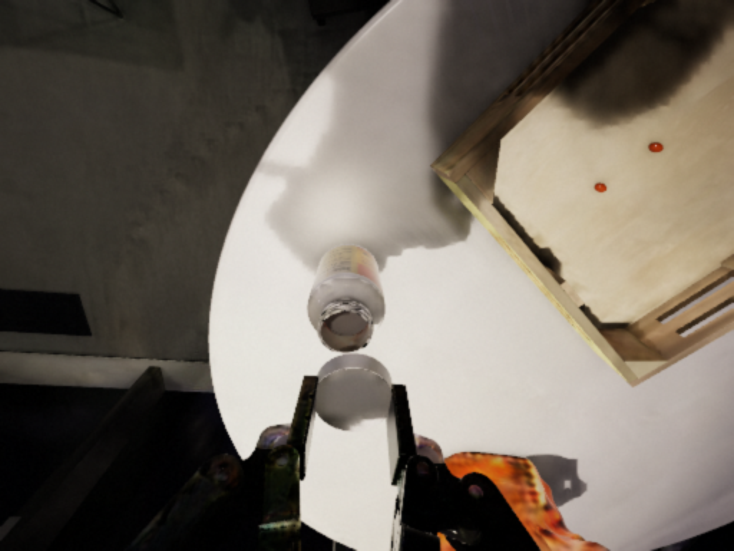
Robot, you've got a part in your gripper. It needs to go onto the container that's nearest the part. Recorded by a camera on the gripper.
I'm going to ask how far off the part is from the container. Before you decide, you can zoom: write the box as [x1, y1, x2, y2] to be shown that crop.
[270, 270, 430, 430]
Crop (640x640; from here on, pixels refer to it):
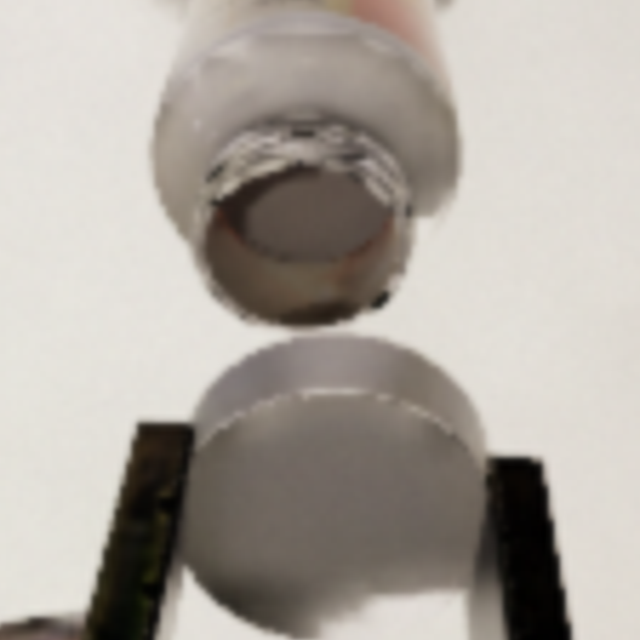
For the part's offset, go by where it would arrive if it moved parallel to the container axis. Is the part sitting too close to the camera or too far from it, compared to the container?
Too far
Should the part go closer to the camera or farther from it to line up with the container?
Closer
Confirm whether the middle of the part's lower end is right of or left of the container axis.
right
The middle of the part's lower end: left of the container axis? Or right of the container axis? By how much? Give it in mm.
5.7 mm right
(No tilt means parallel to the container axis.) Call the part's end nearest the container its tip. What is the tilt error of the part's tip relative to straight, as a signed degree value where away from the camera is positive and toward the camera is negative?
+5°
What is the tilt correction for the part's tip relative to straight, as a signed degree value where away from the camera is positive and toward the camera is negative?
-5°
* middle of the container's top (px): (302, 252)
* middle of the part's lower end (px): (335, 460)
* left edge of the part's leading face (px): (182, 456)
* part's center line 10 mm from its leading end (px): (333, 517)
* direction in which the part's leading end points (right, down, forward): [-0.02, -0.36, 0.93]
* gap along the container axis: 41.4 mm
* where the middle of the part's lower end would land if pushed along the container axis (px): (337, 265)
